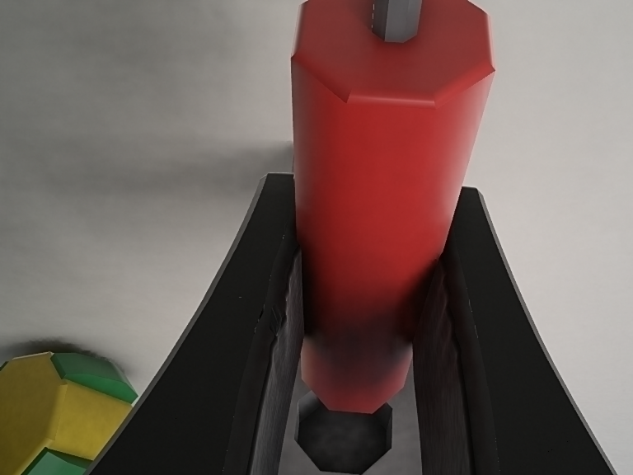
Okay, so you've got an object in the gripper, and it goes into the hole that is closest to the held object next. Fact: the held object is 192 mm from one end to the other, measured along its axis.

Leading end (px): [353, 365]
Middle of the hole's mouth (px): [344, 423]
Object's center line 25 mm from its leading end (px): [361, 297]
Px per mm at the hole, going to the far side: 4.7
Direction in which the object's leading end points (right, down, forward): [0.00, 0.57, 0.82]
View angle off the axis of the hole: 18.9°
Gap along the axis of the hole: 2.29 cm
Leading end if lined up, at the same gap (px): [349, 381]
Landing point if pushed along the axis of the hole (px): [347, 409]
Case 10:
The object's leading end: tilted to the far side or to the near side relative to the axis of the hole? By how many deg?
Near side, 0.4°
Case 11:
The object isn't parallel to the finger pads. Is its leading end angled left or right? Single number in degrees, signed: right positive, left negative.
0.0
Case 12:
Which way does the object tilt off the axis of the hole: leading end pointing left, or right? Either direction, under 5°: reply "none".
none
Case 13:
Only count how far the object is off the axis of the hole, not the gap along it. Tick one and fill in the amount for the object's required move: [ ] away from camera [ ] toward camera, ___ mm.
Toward camera, 3.0 mm
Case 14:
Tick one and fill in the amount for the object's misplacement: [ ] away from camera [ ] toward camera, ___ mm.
Away from camera, 3.0 mm
